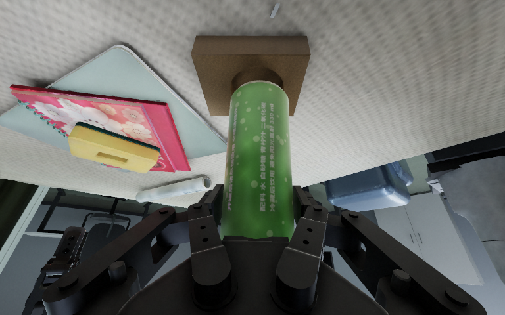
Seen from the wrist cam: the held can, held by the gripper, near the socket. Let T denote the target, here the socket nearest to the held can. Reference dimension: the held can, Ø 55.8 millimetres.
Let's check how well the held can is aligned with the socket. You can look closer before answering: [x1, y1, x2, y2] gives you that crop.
[90, 0, 400, 310]
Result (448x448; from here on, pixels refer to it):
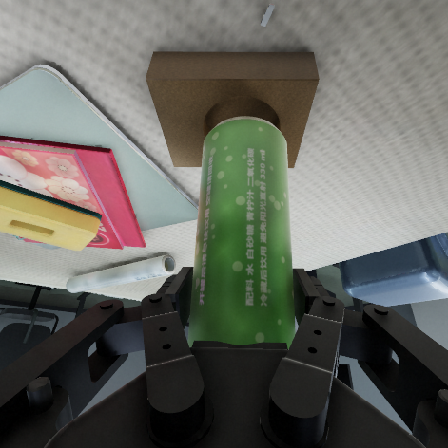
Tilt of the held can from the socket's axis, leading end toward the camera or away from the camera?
toward
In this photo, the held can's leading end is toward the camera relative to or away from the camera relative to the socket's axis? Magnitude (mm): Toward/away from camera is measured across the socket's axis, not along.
toward, 7.8 mm
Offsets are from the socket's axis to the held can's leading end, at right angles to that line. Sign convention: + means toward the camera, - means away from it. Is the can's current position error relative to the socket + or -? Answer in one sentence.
The error is +.
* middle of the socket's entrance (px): (241, 131)
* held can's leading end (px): (244, 141)
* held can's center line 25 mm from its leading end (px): (244, 173)
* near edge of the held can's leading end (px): (245, 114)
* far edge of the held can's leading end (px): (244, 161)
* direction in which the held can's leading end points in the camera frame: [0.03, -0.95, 0.33]
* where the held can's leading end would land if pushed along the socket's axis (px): (245, 122)
